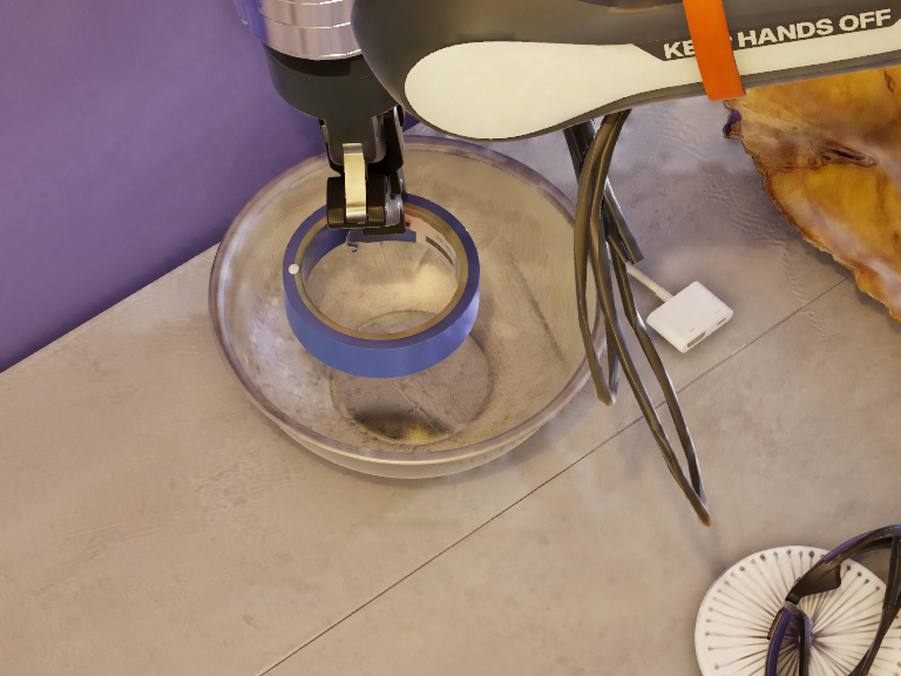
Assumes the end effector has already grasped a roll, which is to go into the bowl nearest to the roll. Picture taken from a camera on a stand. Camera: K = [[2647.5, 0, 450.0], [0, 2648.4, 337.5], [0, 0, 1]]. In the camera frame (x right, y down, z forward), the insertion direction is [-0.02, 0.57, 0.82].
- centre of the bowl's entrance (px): (410, 291)
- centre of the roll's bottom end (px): (381, 297)
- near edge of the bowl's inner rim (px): (411, 453)
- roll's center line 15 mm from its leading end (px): (381, 279)
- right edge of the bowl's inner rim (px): (601, 291)
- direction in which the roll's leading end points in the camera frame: [-0.01, 0.56, 0.83]
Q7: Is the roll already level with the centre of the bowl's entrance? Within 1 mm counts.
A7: no
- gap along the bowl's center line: 8.7 mm
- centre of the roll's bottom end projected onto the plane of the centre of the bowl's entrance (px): (381, 308)
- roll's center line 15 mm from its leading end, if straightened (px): (381, 279)
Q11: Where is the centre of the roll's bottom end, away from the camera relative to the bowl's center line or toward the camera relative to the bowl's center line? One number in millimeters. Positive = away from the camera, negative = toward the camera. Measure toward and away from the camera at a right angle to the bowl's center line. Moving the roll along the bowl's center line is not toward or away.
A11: -9.9
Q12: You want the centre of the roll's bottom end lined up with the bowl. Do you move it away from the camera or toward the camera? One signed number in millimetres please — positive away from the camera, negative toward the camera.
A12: 9.9
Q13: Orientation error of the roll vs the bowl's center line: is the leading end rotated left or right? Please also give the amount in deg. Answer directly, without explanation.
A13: 0°
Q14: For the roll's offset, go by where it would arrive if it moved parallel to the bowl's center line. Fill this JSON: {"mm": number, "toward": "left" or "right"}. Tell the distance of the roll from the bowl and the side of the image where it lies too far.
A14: {"mm": 14.0, "toward": "left"}
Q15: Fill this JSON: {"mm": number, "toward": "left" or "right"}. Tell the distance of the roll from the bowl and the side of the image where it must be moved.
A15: {"mm": 14.0, "toward": "right"}
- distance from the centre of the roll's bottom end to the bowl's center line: 17.1 mm
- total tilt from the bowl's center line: 0°
